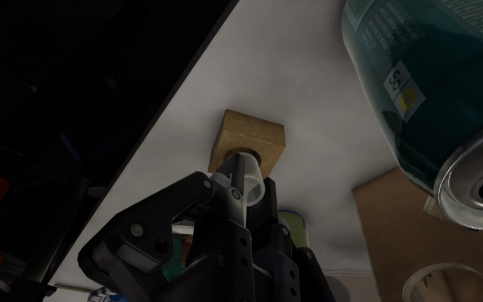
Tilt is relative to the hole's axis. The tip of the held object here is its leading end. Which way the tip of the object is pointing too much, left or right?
It points too much to the left.
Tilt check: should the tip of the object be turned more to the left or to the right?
right
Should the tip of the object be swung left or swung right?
It should be swung right.
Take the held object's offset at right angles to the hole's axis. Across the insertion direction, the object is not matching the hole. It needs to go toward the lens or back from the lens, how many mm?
Back from the lens, 1.6 mm.
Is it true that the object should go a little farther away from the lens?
Yes
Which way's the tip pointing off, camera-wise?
Away from the camera.
